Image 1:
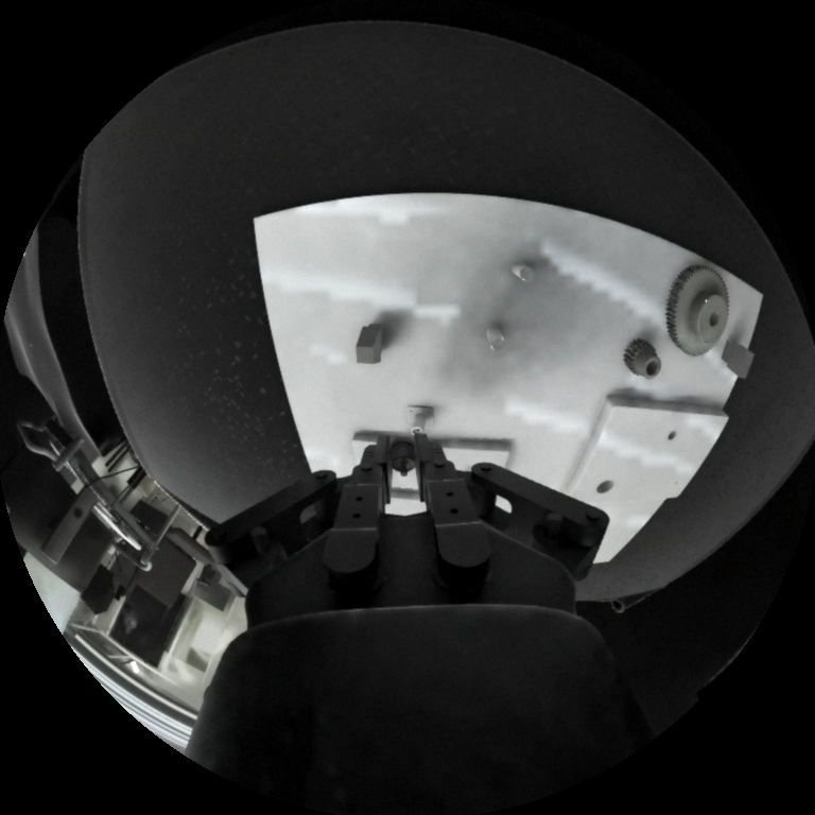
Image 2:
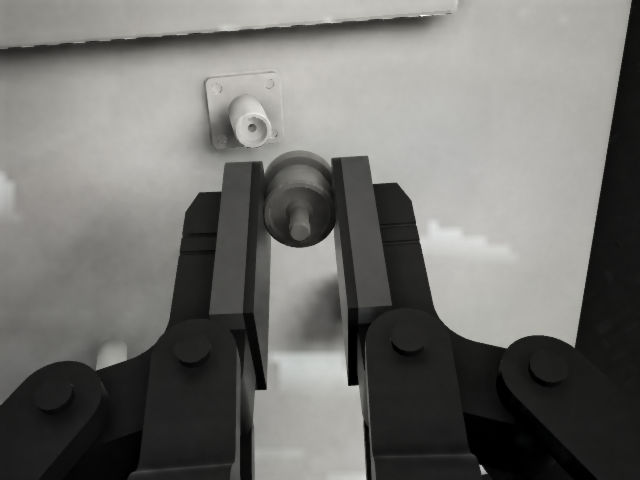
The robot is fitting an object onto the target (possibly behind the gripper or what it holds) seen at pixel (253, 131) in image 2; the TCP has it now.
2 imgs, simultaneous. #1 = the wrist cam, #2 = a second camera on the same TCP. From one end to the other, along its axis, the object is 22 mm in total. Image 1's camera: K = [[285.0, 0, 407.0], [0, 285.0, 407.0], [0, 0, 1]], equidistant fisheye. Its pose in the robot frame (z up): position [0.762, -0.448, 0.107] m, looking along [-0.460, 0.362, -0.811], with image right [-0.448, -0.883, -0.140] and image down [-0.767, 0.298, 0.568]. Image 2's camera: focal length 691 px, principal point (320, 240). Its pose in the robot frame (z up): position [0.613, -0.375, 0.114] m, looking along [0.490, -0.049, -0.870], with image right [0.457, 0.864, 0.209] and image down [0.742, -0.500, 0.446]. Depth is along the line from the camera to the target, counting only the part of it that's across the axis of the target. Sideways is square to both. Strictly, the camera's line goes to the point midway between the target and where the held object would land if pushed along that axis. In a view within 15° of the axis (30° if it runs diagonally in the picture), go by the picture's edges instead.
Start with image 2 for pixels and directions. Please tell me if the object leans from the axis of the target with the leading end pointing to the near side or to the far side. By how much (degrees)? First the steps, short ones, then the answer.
Leading end at (299, 184)
20 mm back along its center line: (299, 227)
If it were straight, that would be at (320, 227)
The difference has a component of 7.2 px to the near side
At about 5.01 px/mm, that's 7.2 / 5.01 = 1.4 mm
Its tail end leans asin(1.4 / 20) = 4° that way, so its leading end points to the far side
=> 4° to the far side
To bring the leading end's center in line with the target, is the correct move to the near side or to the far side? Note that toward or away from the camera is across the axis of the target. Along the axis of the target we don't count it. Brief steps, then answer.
Image 2: leading end at (299, 184), target at (253, 131)
Image 1: leading end at (402, 446), target at (417, 431)
Let g be the gap along the axis, d the offset away from image 2's camera, and s the offset to the right in image 2
s ≈ 4.2 mm
In image 2 it looks 13.2 mm out along the axis: 0.33 g + 0.94 d - 0.04 s = 13.2
In image 1 it looks 9.6 mm out along the axis: 0.65 g - 0.68 d + 0.34 s = 9.6
Solving: g = 20.1 mm, d = 7.2 mm
=> Near side
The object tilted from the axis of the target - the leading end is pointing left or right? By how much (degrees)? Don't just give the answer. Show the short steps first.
Leading end at (299, 184)
20 mm back along its center line: (299, 227)
If it were straight, that would be at (320, 227)
The difference has a component of 18.9 px left
At about 5.69 px/mm, that's 18.9 / 5.69 = 3.3 mm
Its tail end leans asin(3.3 / 20) = 9° that way, so its leading end points right
=> 9° right
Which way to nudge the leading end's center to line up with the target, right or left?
Left
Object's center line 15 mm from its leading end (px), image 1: (403, 465)
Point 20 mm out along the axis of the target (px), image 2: (266, 162)
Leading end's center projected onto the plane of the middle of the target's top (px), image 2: (283, 151)
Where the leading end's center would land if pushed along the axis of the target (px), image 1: (407, 424)
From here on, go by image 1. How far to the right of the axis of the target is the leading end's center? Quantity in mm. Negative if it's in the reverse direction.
-7.1
